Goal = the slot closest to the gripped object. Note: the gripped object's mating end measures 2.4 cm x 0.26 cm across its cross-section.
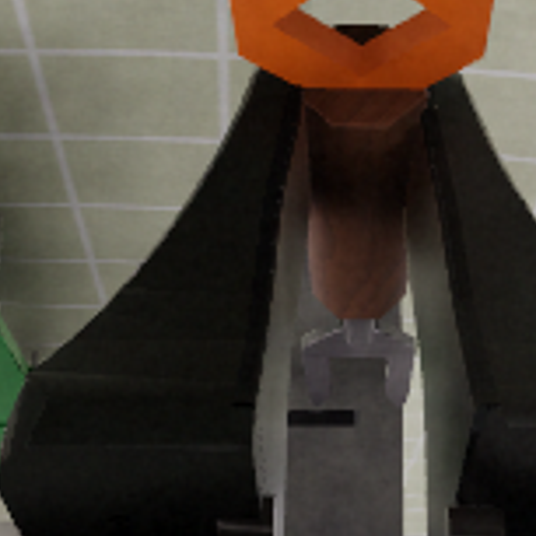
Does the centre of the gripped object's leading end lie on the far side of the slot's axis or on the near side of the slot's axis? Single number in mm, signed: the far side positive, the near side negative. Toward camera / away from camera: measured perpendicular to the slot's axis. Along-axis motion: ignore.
1.5
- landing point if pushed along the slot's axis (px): (358, 404)
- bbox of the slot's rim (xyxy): [251, 410, 354, 425]
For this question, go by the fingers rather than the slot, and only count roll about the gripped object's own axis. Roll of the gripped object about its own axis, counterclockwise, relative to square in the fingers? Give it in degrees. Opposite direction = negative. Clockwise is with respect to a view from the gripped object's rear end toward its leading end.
0
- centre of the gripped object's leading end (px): (358, 403)
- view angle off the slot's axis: 18 deg
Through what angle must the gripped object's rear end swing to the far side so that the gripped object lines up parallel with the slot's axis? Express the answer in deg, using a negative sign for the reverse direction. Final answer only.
1
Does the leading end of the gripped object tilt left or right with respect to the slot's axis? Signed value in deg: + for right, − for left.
-1
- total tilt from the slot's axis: 1 deg
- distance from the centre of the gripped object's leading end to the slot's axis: 14.1 mm
